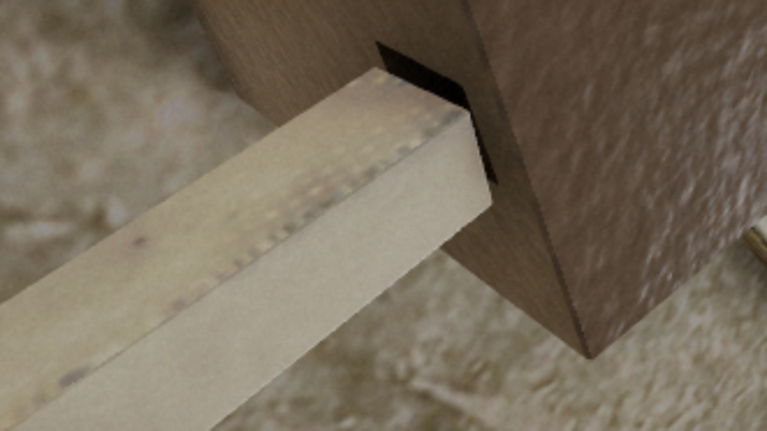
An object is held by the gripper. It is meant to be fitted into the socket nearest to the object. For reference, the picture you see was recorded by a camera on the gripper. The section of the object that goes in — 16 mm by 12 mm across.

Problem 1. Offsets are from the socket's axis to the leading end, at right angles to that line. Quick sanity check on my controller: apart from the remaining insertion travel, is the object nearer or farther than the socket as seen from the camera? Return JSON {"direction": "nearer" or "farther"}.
{"direction": "nearer"}

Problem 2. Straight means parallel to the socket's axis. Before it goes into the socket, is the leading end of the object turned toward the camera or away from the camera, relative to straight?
away

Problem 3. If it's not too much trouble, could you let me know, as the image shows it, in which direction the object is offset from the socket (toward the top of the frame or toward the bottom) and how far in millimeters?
Toward the bottom of the frame, 1.7 mm

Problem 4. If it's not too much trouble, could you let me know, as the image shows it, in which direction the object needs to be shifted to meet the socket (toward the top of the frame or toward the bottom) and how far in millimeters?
Toward the top of the frame, 1.7 mm
